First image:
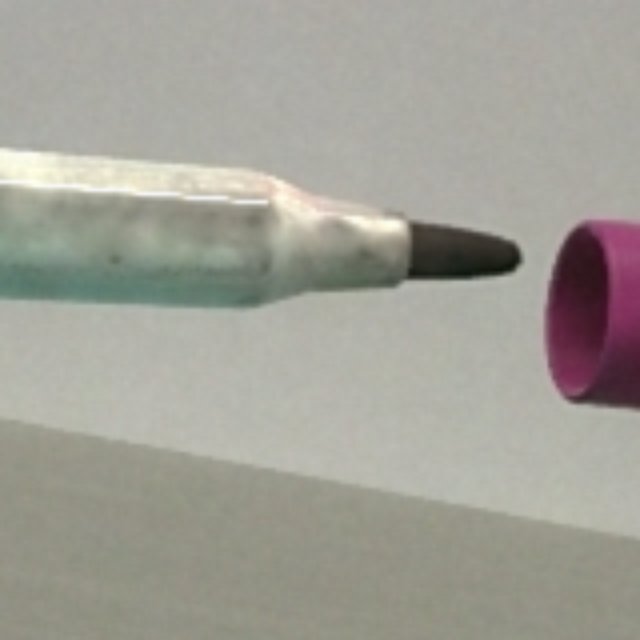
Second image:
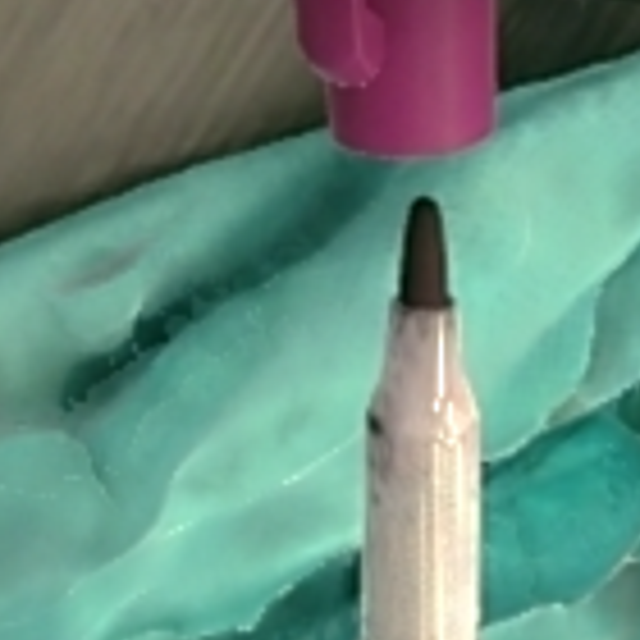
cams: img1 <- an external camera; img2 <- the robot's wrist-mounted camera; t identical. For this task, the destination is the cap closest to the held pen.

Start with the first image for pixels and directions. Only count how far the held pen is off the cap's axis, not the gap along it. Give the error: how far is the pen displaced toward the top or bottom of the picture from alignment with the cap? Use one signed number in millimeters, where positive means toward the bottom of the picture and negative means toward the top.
-3 mm
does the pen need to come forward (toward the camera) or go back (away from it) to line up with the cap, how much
forward, 1 mm
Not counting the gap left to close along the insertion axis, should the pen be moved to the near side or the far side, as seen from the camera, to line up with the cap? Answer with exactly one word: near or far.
near
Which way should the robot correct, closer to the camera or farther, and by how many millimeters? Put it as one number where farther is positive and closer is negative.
-1 mm
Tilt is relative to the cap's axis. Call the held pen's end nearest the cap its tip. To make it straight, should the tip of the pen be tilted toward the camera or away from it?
The tip should be tilted 3° away from the camera.
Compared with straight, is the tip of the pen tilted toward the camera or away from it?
The tip is tilted 3° toward the camera.
